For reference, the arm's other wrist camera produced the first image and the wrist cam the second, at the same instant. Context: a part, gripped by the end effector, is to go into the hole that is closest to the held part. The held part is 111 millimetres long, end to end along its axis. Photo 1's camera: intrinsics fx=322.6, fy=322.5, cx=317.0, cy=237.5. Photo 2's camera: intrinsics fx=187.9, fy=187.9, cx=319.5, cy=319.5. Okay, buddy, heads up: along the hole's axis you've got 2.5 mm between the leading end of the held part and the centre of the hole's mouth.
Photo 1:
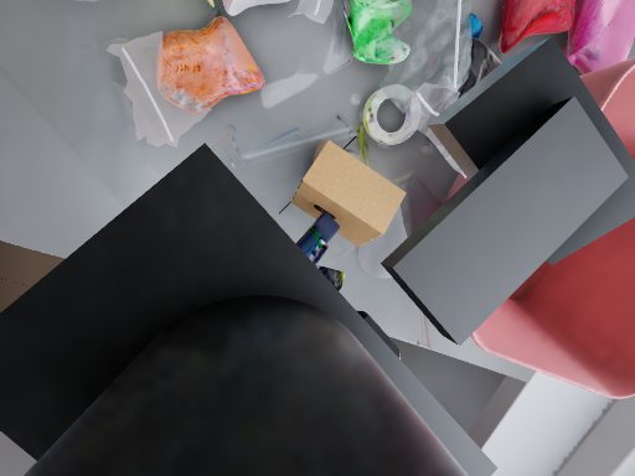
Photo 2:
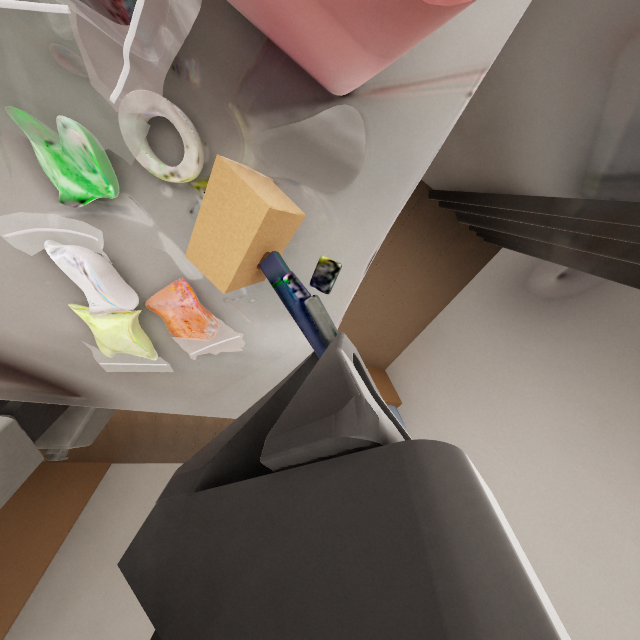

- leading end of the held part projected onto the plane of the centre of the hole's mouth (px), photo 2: (264, 254)
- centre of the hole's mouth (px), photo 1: (324, 212)
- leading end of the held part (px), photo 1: (332, 219)
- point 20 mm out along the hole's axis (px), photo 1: (308, 238)
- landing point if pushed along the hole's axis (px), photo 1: (334, 216)
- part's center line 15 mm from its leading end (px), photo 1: (317, 235)
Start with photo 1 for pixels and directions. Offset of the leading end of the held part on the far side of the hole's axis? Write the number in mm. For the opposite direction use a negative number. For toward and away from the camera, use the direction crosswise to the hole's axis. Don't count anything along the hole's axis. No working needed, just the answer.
-2
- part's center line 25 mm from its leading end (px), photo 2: (290, 293)
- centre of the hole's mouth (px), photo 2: (262, 261)
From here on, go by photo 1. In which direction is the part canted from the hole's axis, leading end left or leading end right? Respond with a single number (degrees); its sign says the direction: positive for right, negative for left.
+9
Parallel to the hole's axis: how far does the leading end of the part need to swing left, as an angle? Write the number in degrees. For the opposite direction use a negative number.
+9
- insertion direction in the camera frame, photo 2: [-0.71, -0.70, -0.02]
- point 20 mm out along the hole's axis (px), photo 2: (286, 284)
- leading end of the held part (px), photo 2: (267, 257)
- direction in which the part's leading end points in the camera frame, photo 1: [0.59, -0.66, 0.47]
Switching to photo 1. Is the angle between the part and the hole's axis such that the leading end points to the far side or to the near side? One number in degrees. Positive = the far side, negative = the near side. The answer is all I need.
+10
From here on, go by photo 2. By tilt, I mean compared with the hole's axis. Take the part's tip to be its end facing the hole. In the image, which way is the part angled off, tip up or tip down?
Tip up
